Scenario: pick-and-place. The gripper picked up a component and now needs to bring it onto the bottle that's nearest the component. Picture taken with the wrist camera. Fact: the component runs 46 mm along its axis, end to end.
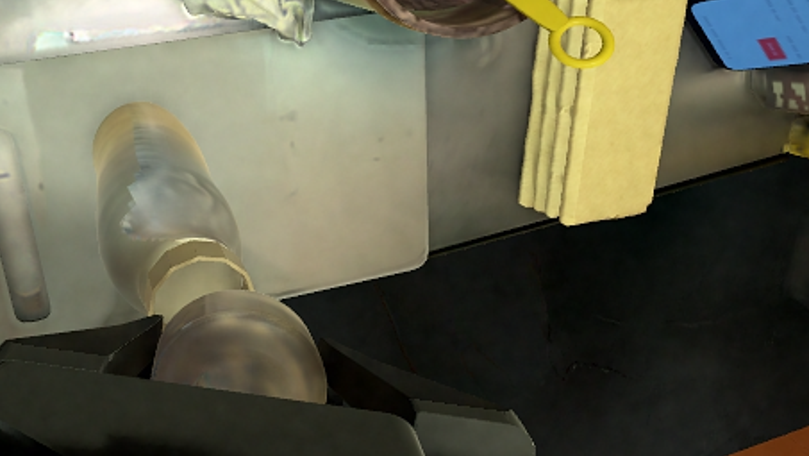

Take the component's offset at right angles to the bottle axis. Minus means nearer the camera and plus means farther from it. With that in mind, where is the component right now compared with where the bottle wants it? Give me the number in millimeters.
-10.9 mm
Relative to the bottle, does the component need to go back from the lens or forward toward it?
Back from the lens, 10.9 mm.
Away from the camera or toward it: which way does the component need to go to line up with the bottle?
away
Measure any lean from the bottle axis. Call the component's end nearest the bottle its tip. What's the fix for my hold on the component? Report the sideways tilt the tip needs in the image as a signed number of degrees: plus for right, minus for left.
-11.8°
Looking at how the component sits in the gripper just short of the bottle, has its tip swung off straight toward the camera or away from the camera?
Its tip has swung 11.8° away from the camera.
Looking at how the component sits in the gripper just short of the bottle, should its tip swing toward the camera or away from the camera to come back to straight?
Its tip should swing 11.8° toward the camera.
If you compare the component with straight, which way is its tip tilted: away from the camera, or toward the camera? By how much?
Away from the camera, 11.8 degrees
